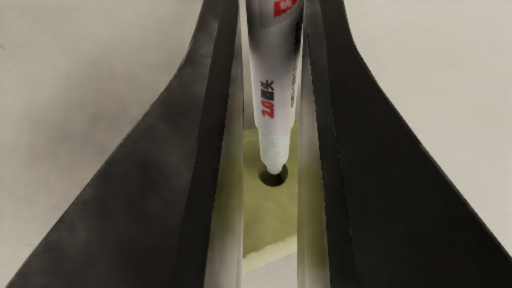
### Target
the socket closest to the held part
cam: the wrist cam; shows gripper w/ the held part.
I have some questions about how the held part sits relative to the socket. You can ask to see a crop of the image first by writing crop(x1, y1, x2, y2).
crop(230, 120, 330, 220)
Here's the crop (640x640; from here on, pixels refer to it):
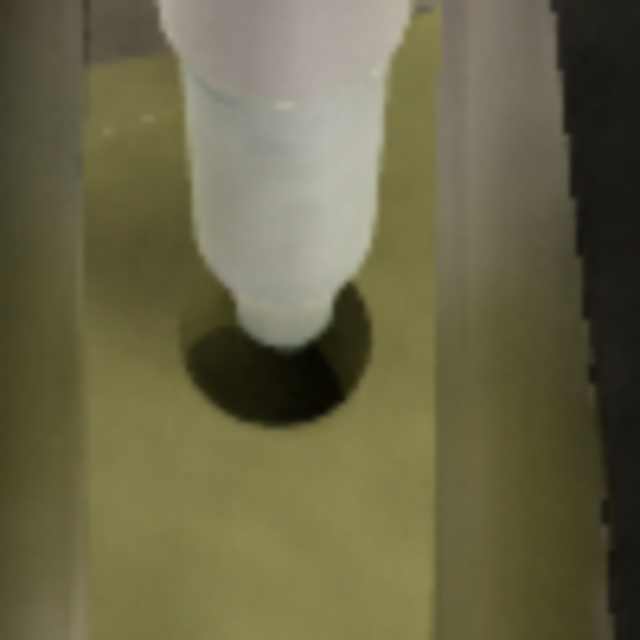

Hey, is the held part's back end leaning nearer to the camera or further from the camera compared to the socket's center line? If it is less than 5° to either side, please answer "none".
none

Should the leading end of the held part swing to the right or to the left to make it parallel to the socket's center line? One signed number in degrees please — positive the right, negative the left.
-6.2

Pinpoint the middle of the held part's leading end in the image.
[284, 338]

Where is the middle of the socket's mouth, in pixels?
[275, 334]

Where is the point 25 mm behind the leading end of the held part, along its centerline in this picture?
[285, 93]

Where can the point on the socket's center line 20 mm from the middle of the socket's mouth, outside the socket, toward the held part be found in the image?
[315, 185]

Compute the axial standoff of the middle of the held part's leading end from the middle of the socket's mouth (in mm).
0.7 mm

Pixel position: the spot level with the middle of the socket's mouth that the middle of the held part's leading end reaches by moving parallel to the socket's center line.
[283, 342]
